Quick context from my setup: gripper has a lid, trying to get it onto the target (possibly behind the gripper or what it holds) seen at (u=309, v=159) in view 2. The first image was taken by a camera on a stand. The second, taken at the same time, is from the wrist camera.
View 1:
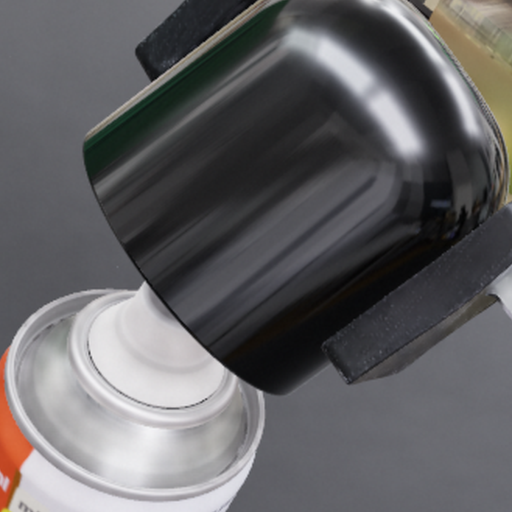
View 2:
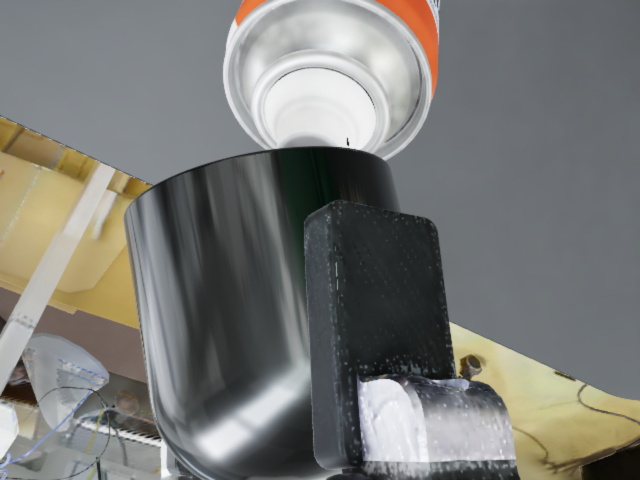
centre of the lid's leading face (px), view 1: (197, 261)
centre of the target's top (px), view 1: (183, 298)
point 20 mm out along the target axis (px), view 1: (222, 216)
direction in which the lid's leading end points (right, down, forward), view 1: [-0.81, 0.57, 0.16]
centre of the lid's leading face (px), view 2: (261, 203)
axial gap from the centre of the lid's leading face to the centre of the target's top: 15.1 mm
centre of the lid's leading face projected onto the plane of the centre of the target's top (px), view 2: (275, 154)
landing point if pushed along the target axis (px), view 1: (168, 323)

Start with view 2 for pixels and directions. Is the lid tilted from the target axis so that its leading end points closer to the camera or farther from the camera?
closer

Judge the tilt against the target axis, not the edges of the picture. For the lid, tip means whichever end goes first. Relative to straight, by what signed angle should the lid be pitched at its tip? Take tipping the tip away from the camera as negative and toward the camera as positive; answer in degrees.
-24°

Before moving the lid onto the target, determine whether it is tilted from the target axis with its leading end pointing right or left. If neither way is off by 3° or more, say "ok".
left

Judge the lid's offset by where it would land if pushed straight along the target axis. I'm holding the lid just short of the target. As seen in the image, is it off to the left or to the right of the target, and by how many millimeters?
To the left, 7.3 mm

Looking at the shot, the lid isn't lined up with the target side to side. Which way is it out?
Left
